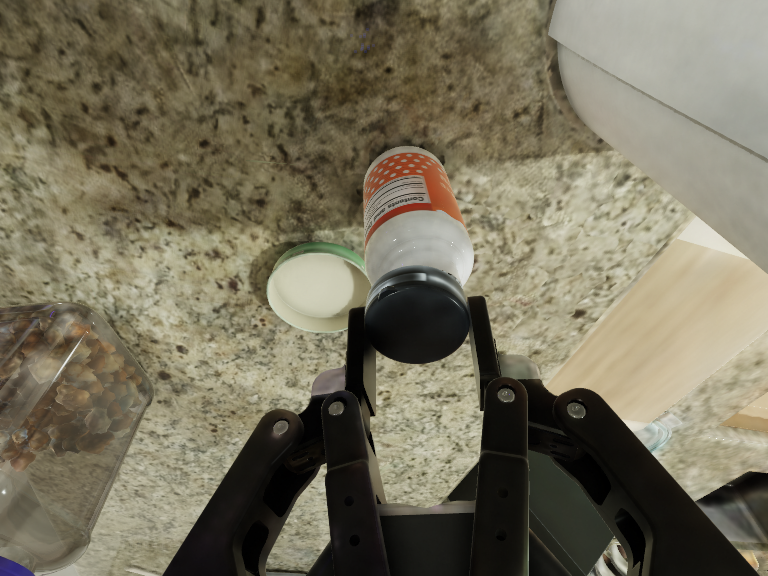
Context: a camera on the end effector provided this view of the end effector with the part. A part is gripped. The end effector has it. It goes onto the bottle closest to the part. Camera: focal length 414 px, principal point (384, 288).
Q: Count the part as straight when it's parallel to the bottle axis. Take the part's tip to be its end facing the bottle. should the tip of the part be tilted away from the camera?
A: no
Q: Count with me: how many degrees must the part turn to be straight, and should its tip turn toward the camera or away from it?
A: 5 degrees, toward the camera.
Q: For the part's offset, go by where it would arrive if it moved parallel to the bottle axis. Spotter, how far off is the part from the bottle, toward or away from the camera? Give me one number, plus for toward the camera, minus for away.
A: +2.2 mm
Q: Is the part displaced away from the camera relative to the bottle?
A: No
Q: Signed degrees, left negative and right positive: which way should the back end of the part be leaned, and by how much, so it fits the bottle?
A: +4°
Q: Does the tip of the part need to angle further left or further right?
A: Further left
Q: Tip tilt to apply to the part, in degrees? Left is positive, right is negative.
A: +4°
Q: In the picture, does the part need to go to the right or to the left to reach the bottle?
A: It needs to go to the right.
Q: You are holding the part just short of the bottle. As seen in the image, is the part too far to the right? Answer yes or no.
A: No
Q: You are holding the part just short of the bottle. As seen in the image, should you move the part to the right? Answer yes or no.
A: Yes
